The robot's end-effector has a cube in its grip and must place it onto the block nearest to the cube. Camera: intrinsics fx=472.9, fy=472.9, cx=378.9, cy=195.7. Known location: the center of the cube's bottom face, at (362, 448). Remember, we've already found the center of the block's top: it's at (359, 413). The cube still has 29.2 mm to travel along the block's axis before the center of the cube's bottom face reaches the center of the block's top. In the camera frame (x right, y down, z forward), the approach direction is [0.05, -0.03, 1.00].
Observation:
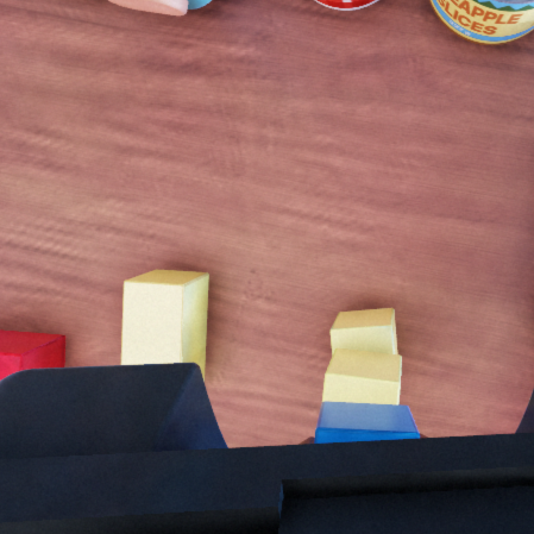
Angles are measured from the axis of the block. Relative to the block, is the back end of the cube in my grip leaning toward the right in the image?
Yes

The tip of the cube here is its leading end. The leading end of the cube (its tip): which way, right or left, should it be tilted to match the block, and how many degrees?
Right, 4°

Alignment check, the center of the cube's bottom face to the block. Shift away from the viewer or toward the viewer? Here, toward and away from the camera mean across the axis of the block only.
Away

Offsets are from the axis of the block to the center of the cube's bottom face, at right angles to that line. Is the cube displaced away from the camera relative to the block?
No

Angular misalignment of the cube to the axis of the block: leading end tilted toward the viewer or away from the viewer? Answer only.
Away

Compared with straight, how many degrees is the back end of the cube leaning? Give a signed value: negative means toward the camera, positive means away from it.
-12°

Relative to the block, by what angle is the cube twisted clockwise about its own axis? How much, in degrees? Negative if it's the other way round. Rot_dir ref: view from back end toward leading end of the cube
-2
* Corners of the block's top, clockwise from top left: (323, 372), (401, 381), (394, 454), (317, 445)
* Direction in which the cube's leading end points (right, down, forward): [-0.06, 0.17, 0.98]
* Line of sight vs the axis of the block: 27°
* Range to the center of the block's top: 20.5 cm
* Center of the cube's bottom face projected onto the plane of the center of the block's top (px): (368, 406)
